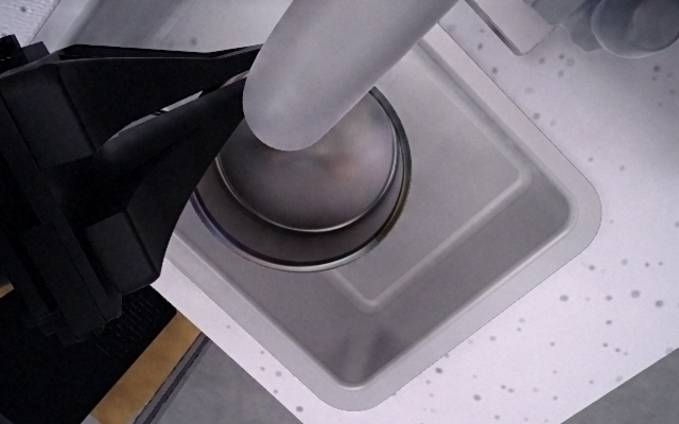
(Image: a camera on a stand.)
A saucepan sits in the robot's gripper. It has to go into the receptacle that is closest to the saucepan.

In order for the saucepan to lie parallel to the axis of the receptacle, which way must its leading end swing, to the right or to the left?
right

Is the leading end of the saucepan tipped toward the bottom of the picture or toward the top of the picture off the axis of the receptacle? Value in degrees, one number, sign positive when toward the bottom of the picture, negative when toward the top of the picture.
-6

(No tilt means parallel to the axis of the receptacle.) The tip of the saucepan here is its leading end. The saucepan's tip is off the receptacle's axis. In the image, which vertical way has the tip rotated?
Up

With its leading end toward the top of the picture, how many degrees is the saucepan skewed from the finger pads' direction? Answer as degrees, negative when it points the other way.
-1

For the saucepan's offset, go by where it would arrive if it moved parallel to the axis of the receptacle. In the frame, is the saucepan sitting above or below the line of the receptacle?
Above
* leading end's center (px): (304,149)
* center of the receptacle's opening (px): (293,152)
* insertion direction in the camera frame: [0.16, -0.31, 0.94]
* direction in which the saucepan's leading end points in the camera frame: [0.09, -0.41, 0.91]
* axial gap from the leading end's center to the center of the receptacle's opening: 18 mm
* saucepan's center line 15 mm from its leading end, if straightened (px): (296,156)
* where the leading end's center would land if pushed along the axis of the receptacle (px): (312,141)
